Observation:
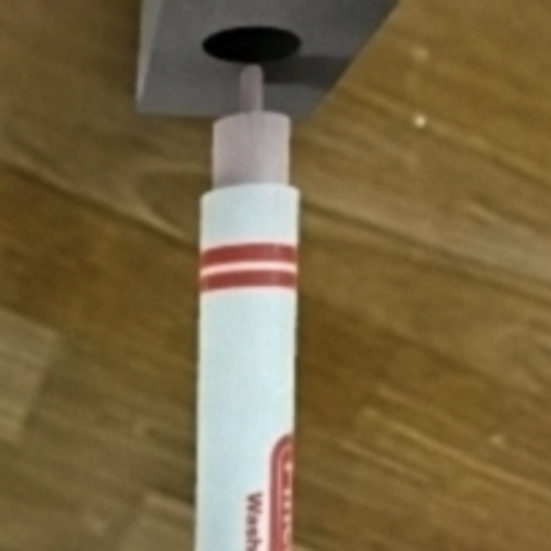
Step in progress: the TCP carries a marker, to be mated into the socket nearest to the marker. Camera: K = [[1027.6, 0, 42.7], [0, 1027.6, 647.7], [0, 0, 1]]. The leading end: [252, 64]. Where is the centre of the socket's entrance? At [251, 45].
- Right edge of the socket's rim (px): [302, 44]

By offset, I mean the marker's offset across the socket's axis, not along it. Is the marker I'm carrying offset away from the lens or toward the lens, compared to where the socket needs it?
It's offset away from the lens.

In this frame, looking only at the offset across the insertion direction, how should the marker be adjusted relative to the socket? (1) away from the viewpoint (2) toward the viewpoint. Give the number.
2

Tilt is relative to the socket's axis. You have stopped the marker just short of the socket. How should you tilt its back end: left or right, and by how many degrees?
Left, 4°

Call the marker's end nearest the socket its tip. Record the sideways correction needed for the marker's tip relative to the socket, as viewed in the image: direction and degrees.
Right, 4°
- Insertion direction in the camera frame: [0.04, -0.98, -0.20]
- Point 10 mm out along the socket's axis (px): [245, 124]
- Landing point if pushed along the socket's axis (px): [252, 64]
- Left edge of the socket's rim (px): [201, 46]

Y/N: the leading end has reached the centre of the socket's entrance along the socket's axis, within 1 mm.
Yes

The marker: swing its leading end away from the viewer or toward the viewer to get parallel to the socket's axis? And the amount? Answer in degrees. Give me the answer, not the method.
Away, 1 degree
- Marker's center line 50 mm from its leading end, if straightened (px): [224, 421]
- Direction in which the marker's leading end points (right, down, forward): [-0.02, -0.98, -0.20]
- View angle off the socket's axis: 71 degrees
